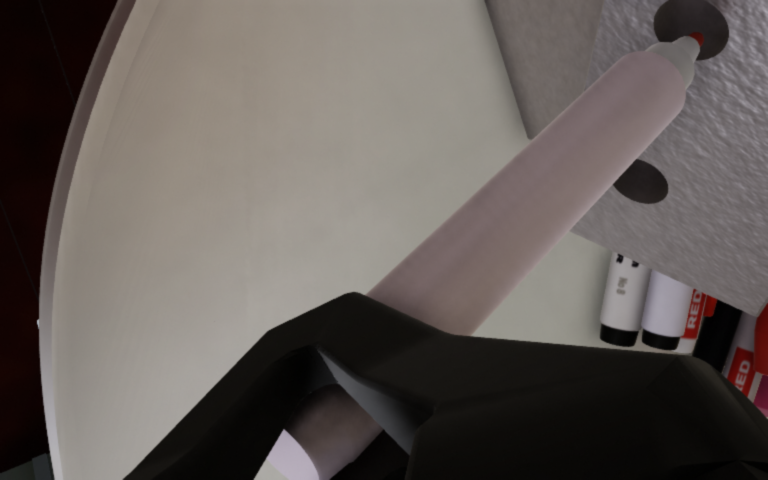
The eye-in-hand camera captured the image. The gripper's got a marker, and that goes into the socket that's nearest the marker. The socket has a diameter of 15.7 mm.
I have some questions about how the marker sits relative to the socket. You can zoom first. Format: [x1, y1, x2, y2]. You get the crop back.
[488, 0, 768, 280]
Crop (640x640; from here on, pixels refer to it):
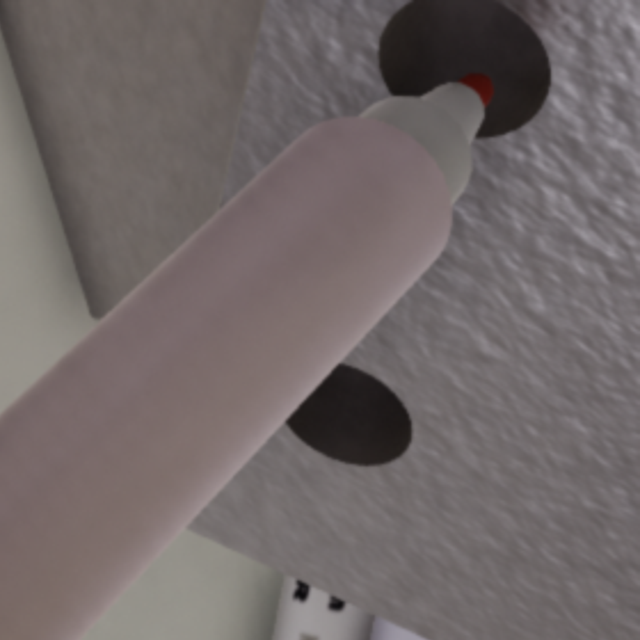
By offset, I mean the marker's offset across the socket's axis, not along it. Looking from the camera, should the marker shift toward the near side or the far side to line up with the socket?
Far side
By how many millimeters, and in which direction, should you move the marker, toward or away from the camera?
2.5 mm away from the camera
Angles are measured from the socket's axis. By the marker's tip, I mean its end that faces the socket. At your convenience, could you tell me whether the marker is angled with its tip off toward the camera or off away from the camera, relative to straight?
Away
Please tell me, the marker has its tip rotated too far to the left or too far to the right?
Too far to the right.
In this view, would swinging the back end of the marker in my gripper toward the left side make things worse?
Yes
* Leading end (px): (485, 80)
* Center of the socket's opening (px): (462, 67)
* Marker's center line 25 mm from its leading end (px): (356, 208)
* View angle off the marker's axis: 33°
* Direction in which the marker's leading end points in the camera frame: [0.63, -0.55, 0.55]
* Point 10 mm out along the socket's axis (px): (421, 133)
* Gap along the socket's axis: 3.1 mm
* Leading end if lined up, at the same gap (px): (450, 87)
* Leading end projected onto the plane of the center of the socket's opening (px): (497, 60)
